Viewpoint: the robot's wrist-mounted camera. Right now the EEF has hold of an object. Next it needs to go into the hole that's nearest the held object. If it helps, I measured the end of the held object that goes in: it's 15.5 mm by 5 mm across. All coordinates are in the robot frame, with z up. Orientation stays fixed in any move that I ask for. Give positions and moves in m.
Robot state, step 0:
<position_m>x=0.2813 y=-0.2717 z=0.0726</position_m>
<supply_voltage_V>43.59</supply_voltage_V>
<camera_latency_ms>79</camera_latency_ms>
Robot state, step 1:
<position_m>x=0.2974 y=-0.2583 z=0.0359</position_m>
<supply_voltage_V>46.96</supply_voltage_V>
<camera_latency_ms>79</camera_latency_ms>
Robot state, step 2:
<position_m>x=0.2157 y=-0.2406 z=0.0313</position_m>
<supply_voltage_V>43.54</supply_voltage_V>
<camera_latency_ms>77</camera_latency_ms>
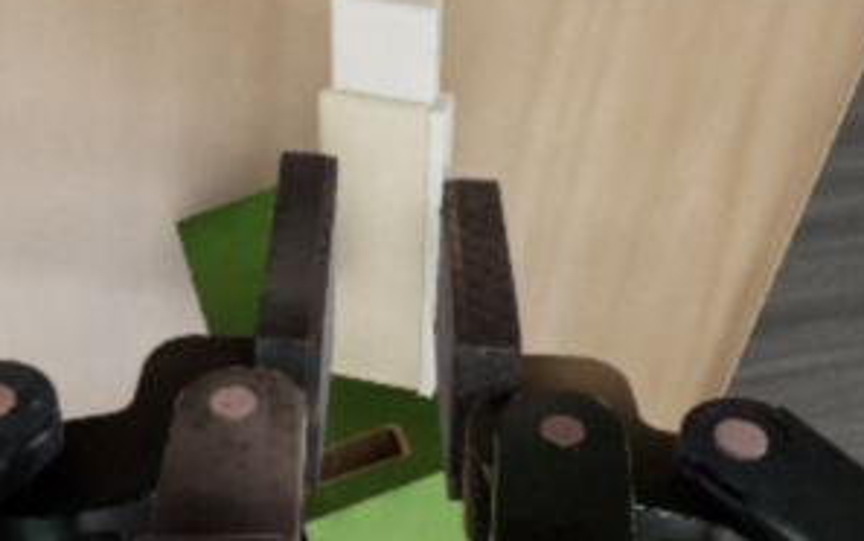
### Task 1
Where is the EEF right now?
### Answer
x=0.2157 y=-0.2406 z=0.0313
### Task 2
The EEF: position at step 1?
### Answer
x=0.2974 y=-0.2583 z=0.0359
